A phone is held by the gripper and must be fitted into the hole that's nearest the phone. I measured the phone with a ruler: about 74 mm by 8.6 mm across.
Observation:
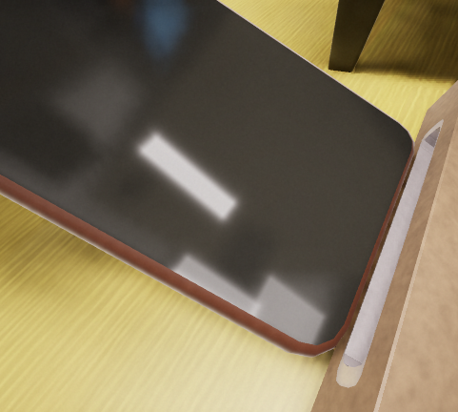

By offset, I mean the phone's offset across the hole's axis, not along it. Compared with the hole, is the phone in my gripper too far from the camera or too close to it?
It's too far from the camera.
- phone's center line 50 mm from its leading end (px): (217, 126)
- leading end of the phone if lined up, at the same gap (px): (394, 215)
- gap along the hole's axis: 2.3 mm
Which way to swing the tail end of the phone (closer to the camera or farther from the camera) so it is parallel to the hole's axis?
closer
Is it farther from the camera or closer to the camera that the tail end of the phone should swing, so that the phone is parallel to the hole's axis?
closer
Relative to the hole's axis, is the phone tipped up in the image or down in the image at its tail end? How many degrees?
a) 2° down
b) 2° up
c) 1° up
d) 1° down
a
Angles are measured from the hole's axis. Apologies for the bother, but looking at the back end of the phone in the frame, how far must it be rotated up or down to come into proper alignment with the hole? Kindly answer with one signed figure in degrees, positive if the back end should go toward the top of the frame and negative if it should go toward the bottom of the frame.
+2°
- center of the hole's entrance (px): (401, 220)
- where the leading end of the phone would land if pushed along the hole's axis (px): (389, 233)
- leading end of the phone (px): (382, 229)
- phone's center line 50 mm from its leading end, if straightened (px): (218, 119)
